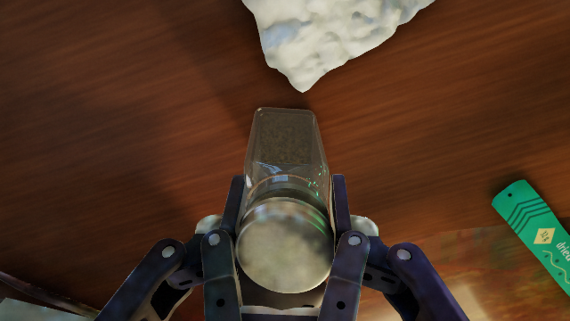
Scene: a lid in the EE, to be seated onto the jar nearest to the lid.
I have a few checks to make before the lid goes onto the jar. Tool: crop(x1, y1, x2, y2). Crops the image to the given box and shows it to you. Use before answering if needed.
crop(200, 120, 370, 290)
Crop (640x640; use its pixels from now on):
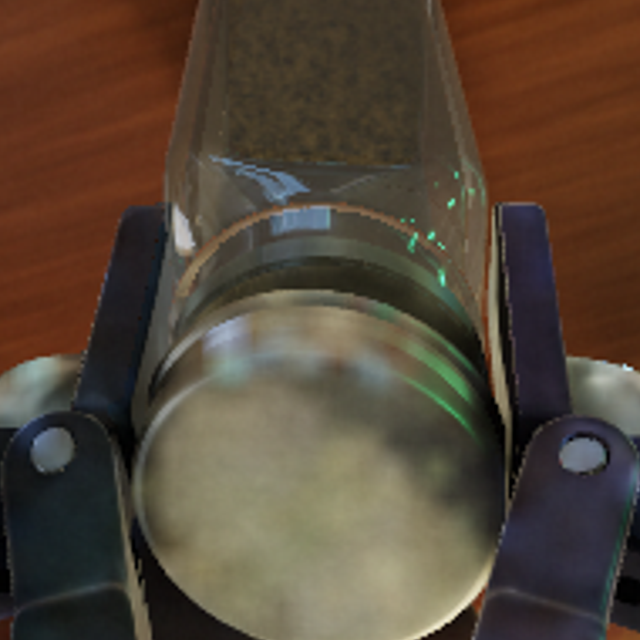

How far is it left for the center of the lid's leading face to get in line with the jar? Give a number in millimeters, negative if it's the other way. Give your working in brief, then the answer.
Leading end at x=326, y=447, jar at x=328, y=405
Gap along the axis ≈ 2.6 mm
Pushed straight on, it lands at x=325, y=434
Its miss has a component of 3.9 px left
Scale that way ≈ 7.9 px/mm
Offset = 3.9 / 7.9 = 0.5 mm
Answer: -0.5

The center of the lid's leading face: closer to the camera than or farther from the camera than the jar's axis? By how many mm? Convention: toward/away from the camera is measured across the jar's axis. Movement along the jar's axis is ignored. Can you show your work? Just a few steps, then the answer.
Leading end at x=326, y=447, jar at x=328, y=405
Gap along the axis ≈ 2.6 mm
Pushed straight on, it lands at x=325, y=434
Its miss has a component of 28.5 px farther from the camera
Scale that way ≈ 6.3 px/mm
Offset = 28.5 / 6.3 = 4.5 mm
Answer: farther, 4.5 mm

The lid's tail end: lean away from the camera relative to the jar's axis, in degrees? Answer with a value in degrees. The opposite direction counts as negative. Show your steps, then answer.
If it were straight, the lid would be seen about 40° from end-on
It's seen about 39° from end-on
Its tail end leans 40 - 39 = 1° closer to the camera, so its leading end points farther from the camera
Answer: -1

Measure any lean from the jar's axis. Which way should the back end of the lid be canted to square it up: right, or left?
It should be canted right.

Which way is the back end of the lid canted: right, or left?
It's canted left.
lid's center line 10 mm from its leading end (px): x=322, y=502
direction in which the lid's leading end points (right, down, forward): [0.05, -0.43, 0.90]
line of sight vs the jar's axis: 38°
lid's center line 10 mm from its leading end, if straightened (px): x=329, y=503
